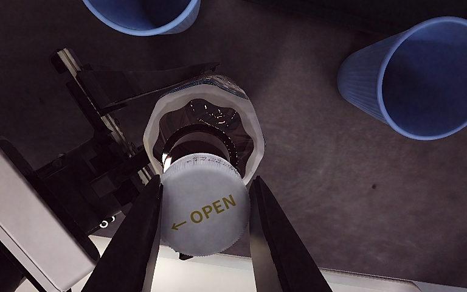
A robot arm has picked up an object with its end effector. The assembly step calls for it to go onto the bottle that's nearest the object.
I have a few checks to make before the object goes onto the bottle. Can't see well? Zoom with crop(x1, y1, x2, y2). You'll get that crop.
crop(110, 80, 290, 260)
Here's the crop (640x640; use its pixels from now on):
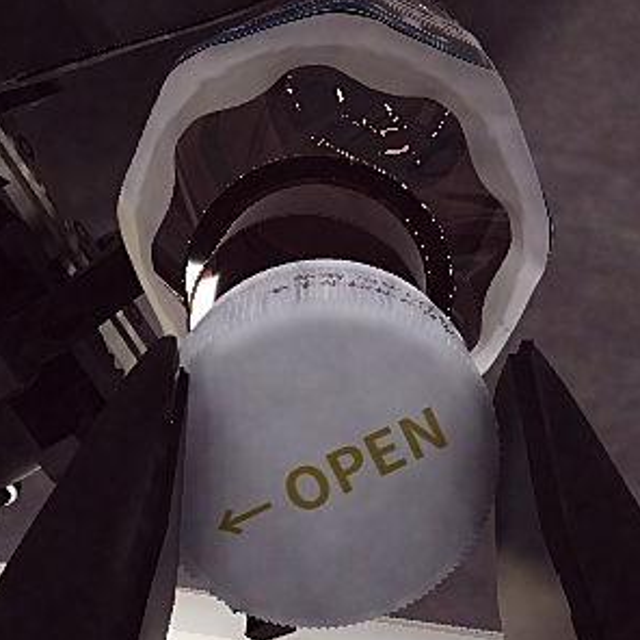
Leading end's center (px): [323, 407]
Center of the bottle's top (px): [307, 330]
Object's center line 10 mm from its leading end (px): [326, 448]
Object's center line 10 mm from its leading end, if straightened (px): [314, 456]
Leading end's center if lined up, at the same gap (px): [301, 350]

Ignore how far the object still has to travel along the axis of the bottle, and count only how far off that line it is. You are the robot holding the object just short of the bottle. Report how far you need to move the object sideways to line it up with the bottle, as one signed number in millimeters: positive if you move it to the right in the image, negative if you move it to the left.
-3.3 mm

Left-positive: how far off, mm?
-3.3 mm

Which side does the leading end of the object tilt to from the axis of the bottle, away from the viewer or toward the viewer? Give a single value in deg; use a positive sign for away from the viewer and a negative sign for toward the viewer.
6

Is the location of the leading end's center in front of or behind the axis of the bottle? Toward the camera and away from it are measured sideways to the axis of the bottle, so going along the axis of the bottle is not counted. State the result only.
Behind

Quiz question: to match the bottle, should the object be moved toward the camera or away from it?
Toward it

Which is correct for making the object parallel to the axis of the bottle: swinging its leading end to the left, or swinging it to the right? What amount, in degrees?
5° right
